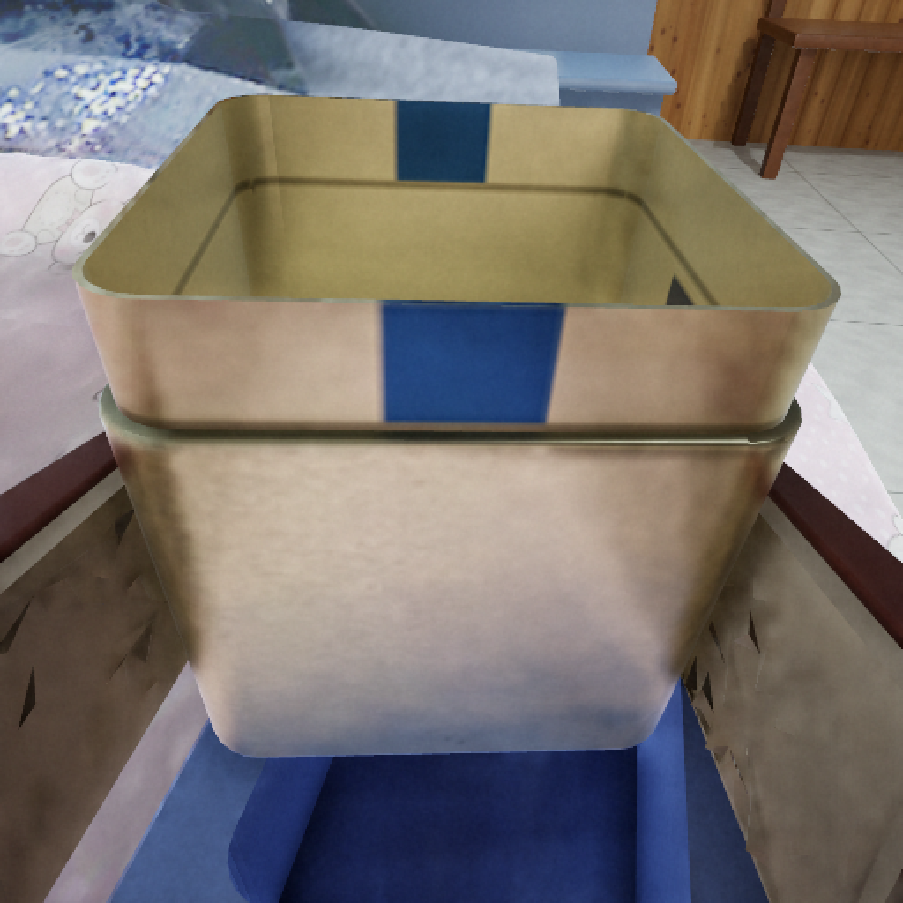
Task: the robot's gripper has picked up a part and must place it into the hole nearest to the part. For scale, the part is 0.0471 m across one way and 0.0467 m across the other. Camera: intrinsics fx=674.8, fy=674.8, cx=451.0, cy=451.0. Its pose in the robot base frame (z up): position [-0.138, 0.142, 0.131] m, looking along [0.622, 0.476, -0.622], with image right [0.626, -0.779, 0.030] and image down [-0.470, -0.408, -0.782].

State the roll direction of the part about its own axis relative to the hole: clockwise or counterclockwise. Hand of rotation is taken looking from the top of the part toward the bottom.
counterclockwise
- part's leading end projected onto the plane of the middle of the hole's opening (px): [433, 640]
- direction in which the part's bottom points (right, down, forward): [-0.05, 0.76, 0.64]
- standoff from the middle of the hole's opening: 13.9 mm
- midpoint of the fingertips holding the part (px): [449, 519]
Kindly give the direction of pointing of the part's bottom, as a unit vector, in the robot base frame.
[0.01, 0.03, -1.00]
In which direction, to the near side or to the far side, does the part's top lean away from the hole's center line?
near side
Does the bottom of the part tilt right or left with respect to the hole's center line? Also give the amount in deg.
left, 1 degree
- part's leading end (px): [435, 573]
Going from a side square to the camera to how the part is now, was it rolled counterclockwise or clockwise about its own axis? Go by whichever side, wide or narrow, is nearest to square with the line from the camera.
counterclockwise
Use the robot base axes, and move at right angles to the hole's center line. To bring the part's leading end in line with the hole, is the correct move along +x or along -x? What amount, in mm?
-x, 6.1 mm
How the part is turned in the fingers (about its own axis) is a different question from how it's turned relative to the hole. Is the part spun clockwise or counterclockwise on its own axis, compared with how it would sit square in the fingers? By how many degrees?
counterclockwise, 6 degrees
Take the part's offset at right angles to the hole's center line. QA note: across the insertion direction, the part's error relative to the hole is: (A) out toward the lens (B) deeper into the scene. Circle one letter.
B
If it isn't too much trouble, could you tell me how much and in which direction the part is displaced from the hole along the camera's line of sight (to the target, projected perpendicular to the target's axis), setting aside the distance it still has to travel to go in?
12.6 mm away from the camera
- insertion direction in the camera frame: [-0.03, 0.78, 0.62]
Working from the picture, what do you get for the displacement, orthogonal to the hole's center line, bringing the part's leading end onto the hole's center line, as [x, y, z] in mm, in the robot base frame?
[-6.1, -13.2, 0.0]
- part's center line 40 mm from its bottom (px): [449, 279]
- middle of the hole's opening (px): [483, 729]
